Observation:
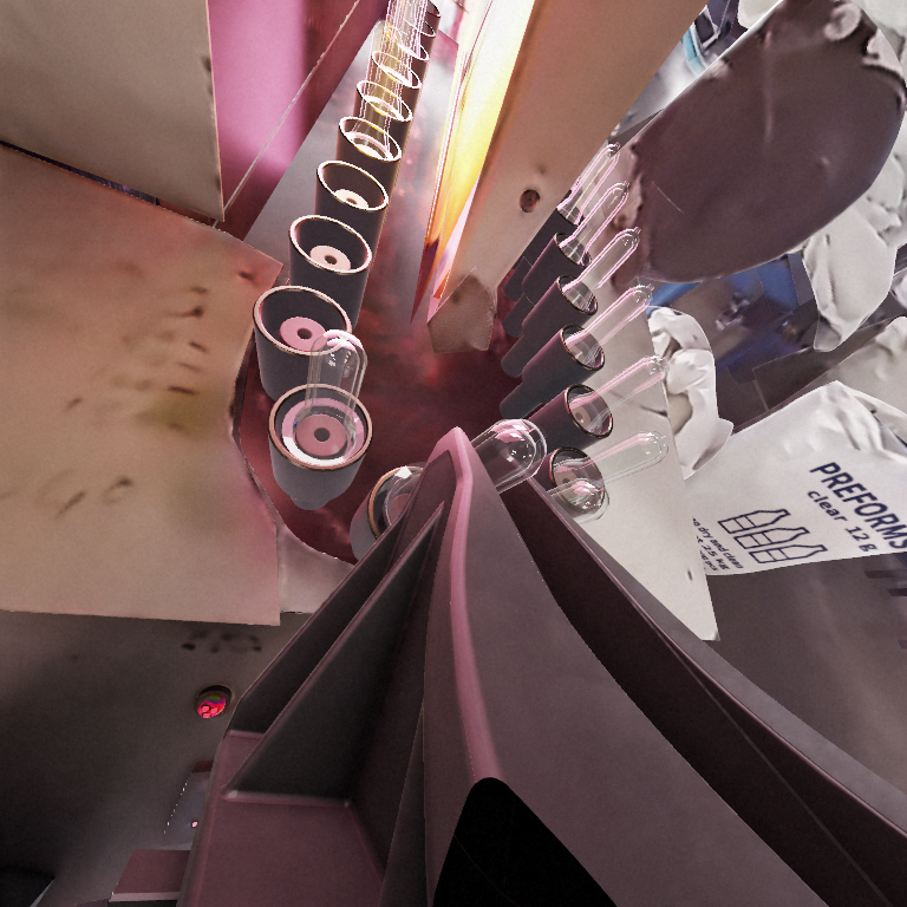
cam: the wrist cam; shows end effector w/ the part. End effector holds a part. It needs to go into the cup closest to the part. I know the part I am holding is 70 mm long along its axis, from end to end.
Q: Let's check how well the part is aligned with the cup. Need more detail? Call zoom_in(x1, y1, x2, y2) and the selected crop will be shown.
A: zoom_in(330, 380, 620, 670)
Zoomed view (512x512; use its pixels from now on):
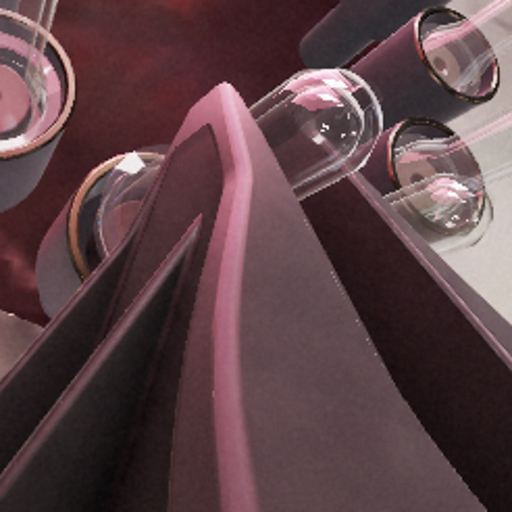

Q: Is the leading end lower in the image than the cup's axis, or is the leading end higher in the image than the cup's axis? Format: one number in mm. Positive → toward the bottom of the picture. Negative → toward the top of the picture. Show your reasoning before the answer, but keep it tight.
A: Leading end at x=148, y=233, cup at x=152, y=230
Gap along the axis ≈ 4.4 mm
Pushed straight in, it lands at x=142, y=238
Its miss has a component of 9.3 px toward the bottom of the picture
Scale that way ≈ 4.31 px/mm
Offset = 9.3 / 4.31 = 2.2 mm
Answer: 2.2

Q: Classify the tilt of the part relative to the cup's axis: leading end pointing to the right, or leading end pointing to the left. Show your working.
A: Leading end at x=148, y=233
50 mm back along its center line: x=279, y=150
If it were straight, that would be at x=254, y=152
The difference has a component of 26.5 px to the right
At about 5.9 px/mm, that's 26.5 / 5.9 = 4.5 mm
Its rear end leans asin(4.5 / 50) = 5° that way, so its leading end points to the left
Answer: left

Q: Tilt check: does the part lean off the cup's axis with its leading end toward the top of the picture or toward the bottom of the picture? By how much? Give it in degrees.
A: down, 1 degree

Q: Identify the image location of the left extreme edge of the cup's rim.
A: x=78, y=221

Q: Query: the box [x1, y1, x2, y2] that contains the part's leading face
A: [94, 179, 199, 292]

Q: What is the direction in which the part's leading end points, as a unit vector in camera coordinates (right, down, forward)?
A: [-0.50, 0.40, 0.77]
